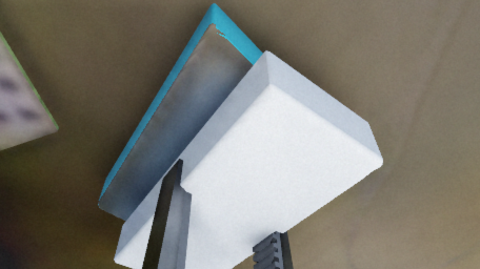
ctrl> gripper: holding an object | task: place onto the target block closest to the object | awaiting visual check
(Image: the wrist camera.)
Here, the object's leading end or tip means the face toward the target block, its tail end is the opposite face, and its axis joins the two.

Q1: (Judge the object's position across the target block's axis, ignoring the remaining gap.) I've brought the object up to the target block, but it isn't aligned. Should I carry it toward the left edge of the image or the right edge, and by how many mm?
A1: The left edge, 17.2 mm
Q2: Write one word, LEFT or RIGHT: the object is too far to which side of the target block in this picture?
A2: RIGHT
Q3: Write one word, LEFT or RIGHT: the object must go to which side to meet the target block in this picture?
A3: LEFT
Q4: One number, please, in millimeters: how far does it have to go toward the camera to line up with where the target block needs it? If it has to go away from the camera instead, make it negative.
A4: -4.6 mm
